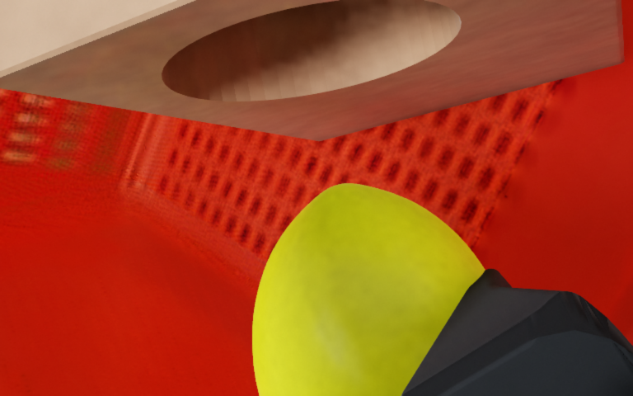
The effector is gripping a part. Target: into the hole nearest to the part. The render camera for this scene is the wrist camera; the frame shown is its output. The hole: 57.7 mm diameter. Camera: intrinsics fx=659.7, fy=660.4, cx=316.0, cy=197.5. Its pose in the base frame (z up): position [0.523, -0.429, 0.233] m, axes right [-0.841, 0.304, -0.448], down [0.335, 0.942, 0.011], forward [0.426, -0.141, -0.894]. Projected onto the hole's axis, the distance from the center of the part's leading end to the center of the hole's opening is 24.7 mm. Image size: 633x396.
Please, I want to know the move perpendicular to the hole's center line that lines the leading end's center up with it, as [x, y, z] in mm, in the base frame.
[-1.6, 0.2, 4.7]
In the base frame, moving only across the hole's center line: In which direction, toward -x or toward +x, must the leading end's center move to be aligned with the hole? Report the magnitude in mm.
-x, 1.6 mm
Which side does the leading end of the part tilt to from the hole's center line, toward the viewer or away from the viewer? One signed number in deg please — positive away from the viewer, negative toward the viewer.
-16.9
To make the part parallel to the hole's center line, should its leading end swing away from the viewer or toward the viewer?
away
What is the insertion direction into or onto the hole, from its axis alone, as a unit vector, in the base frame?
[-0.15, -0.99, 0.00]
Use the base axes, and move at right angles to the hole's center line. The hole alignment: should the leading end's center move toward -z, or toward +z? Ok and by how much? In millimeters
+z, 4.7 mm
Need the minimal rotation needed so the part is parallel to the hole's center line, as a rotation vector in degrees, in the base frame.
[17, -3, 3]
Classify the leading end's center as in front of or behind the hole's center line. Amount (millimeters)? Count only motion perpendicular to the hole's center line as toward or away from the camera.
behind, 5.0 mm
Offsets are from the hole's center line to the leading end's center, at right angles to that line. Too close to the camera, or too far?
Too far.
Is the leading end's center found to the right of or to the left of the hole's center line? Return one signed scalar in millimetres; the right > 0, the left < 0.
0.5
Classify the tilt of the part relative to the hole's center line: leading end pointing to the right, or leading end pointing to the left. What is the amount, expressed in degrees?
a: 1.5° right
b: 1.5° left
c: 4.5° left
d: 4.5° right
c
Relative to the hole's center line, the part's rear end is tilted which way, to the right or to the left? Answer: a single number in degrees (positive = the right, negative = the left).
4.5
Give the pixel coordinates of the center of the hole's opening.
(312, 59)
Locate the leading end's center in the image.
(337, 185)
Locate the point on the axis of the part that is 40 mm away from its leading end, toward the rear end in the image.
(384, 363)
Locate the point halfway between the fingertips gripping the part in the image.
(395, 363)
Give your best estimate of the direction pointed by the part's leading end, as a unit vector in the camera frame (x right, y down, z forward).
[-0.26, -0.94, -0.21]
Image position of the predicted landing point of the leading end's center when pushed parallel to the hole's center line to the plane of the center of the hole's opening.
(315, 65)
